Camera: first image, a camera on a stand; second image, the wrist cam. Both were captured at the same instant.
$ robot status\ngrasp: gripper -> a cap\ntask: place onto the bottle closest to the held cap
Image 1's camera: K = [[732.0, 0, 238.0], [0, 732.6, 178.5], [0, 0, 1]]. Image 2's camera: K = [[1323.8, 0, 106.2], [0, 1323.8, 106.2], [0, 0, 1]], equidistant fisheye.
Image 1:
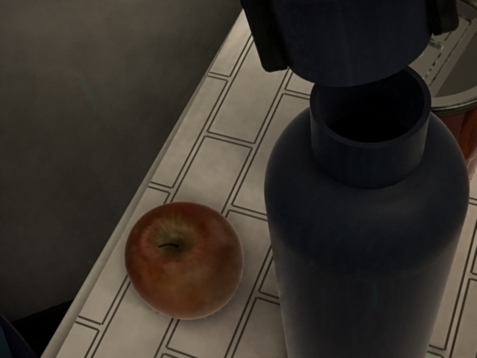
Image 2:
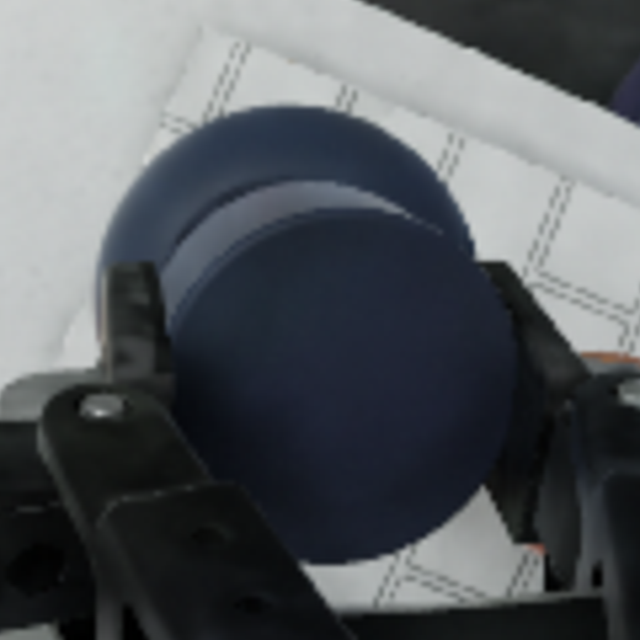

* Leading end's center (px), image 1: (356, 39)
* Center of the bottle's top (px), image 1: (369, 99)
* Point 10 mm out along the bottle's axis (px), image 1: (371, 77)
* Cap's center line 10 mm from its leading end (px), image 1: (350, 10)
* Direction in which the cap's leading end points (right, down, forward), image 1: [0.27, 0.68, 0.68]
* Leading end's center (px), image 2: (305, 339)
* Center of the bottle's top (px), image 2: (280, 300)
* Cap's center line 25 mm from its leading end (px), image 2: (338, 388)
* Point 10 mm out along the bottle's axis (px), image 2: (278, 300)
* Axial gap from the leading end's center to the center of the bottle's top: 21.2 mm
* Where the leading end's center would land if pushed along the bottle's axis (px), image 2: (305, 333)
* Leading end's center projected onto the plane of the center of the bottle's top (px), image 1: (355, 88)
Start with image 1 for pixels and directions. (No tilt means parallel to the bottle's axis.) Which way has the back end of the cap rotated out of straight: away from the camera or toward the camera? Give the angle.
Away from the camera, 9°
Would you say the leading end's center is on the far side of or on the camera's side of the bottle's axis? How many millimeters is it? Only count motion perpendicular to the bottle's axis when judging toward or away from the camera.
Far side, 4.3 mm
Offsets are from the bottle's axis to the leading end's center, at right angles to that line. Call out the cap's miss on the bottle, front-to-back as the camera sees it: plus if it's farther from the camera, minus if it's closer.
+4.3 mm
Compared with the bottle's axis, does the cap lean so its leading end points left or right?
Right
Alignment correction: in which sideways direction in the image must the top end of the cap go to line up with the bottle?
Right
